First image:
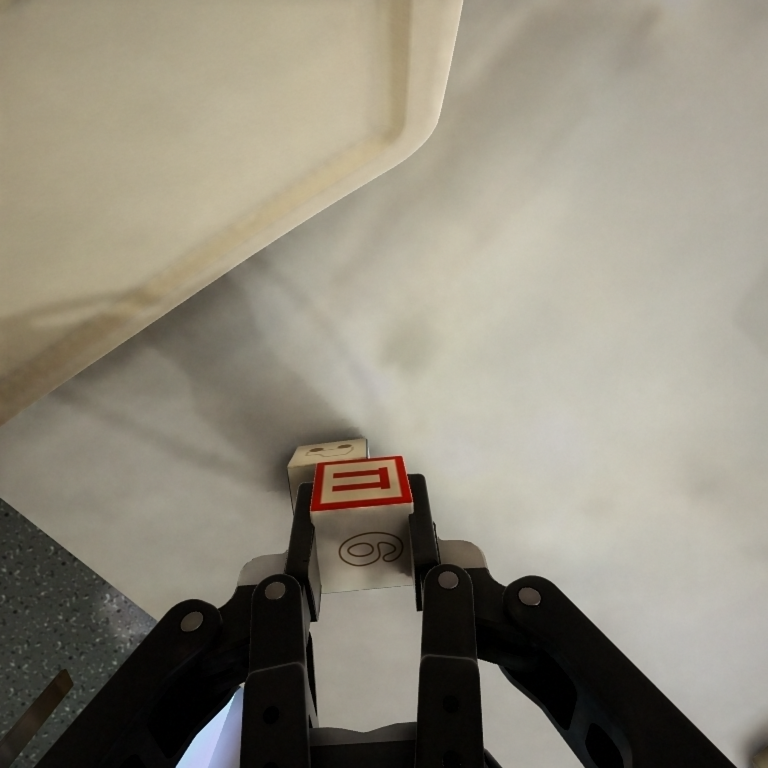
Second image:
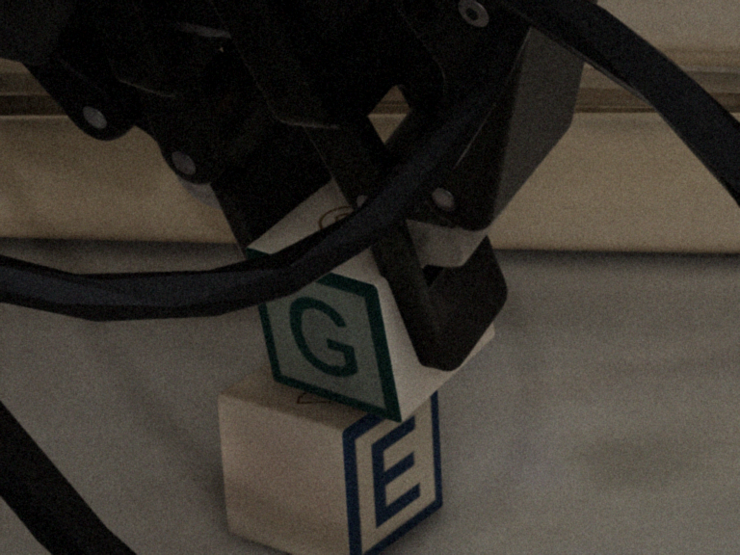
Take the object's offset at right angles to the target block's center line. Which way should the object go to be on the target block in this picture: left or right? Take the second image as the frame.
left

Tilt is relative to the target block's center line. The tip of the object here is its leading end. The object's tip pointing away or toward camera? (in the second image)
away

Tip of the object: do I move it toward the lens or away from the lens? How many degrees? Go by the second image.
Toward the lens, 9°

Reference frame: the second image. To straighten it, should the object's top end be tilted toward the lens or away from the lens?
Away from the lens, 9 degrees.

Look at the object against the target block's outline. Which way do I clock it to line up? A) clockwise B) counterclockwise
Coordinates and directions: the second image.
B

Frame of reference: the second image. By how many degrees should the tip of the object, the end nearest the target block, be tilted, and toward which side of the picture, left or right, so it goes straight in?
6° to the left

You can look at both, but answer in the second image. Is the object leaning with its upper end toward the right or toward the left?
Its upper end is leaning toward the left.

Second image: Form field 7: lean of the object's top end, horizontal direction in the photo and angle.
Left, 6°

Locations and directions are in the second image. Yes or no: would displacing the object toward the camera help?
No

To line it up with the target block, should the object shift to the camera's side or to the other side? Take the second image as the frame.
the other side

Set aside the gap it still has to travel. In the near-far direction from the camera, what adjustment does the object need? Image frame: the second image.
Move it farther from the camera.
